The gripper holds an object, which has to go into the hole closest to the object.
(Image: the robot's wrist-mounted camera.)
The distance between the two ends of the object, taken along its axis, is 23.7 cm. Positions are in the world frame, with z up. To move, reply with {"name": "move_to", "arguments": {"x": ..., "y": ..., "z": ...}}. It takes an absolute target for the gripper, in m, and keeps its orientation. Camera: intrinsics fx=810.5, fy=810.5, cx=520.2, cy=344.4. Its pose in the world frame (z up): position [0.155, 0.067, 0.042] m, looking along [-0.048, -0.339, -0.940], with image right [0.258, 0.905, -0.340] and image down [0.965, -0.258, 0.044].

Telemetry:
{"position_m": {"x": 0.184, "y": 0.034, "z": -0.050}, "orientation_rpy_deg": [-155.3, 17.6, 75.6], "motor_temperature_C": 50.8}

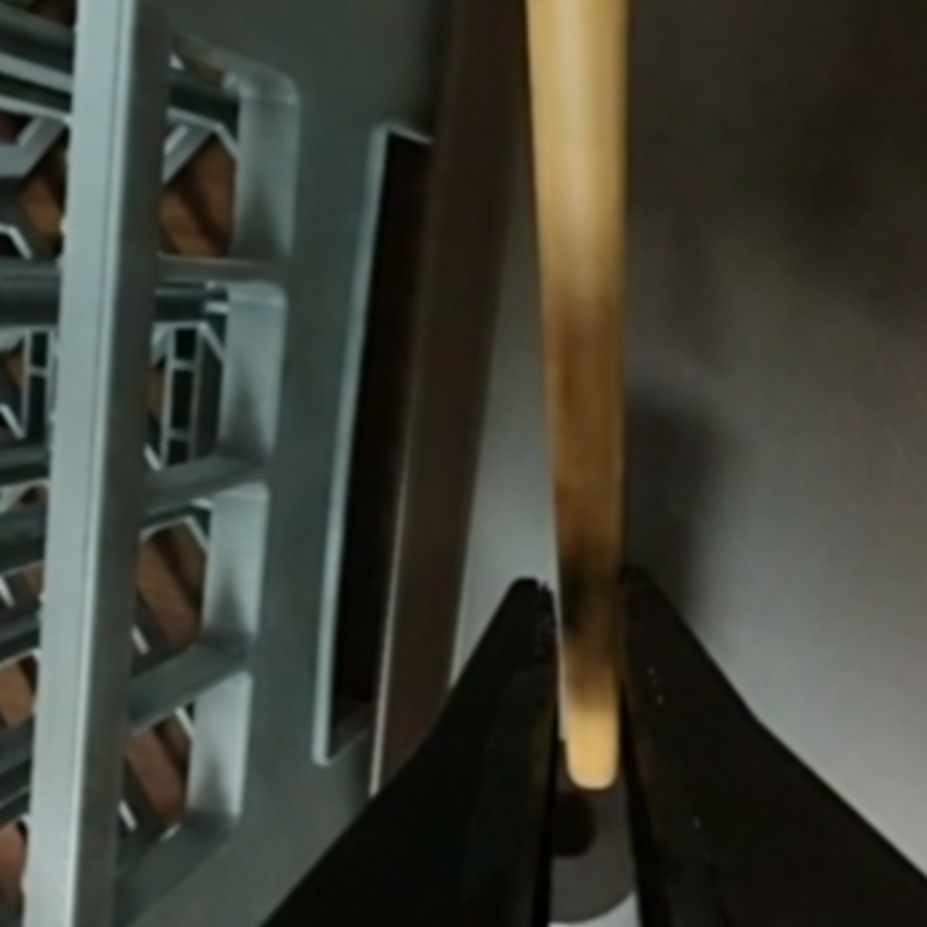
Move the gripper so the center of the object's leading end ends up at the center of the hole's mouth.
{"name": "move_to", "arguments": {"x": 0.193, "y": 0.026, "z": -0.052}}

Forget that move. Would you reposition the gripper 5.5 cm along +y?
{"name": "move_to", "arguments": {"x": 0.184, "y": 0.089, "z": -0.050}}

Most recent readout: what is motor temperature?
50.8 C
